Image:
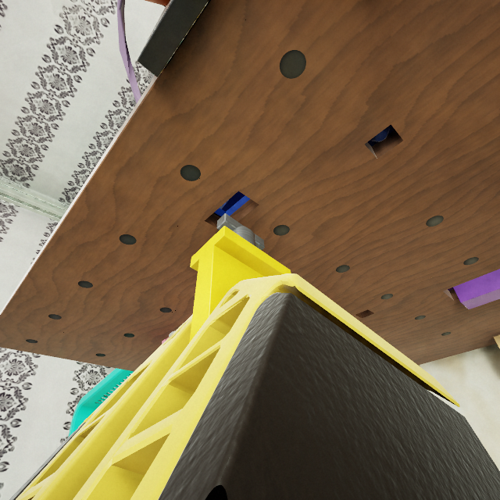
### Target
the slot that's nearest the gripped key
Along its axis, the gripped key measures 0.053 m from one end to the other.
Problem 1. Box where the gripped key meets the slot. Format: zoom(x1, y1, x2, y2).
zoom(140, 130, 330, 320)
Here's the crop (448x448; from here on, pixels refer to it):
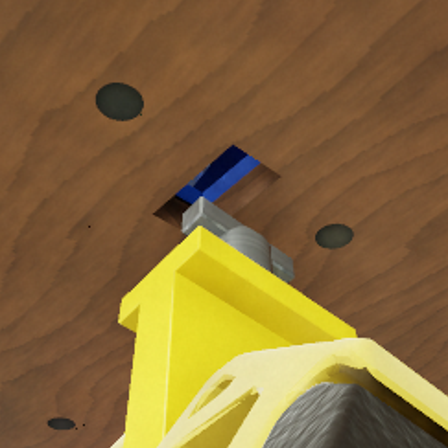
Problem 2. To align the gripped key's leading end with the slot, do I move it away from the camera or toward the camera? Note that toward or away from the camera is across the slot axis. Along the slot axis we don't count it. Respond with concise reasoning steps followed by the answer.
Leading end at (239, 237), slot at (215, 195)
Gap along the axis ≈ 11.7 mm
Pushed straight in, it lands at (236, 174)
Its miss has a component of 20.5 px toward the camera
Scale that way ≈ 5.01 px/mm
Offset = 20.5 / 5.01 = 4.1 mm
So: away
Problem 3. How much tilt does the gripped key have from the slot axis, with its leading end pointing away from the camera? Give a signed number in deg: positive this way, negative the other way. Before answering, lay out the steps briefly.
If it were straight, the gripped key would be seen about 49° from end-on
It's seen about 37° from end-on
Its rear end leans 49 - 37 = 12° toward the camera, so its leading end points away from the camera
So: 12
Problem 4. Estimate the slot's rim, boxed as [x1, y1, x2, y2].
[153, 144, 280, 239]
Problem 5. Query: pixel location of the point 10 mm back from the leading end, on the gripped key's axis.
(240, 287)
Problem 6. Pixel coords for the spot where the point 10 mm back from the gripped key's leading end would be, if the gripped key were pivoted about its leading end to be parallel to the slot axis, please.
(241, 298)
